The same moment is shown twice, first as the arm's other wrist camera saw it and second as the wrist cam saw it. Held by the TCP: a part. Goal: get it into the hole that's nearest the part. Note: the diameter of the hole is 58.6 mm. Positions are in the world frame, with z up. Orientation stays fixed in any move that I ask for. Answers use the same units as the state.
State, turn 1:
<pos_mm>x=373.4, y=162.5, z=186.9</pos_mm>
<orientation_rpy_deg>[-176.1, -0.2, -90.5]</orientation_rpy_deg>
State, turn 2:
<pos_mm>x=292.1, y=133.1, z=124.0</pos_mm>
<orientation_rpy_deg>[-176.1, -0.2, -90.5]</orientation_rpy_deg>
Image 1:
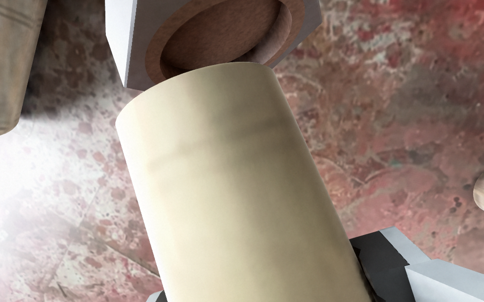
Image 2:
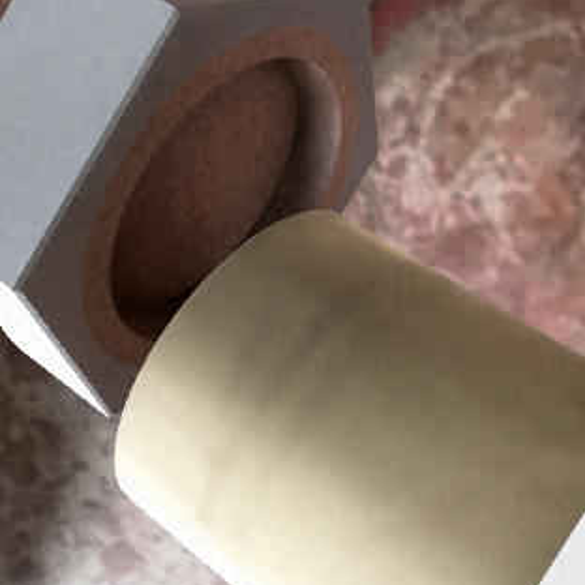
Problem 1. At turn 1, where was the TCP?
x=373.4, y=162.5, z=186.9
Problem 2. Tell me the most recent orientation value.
[-176.1, -0.2, -90.5]
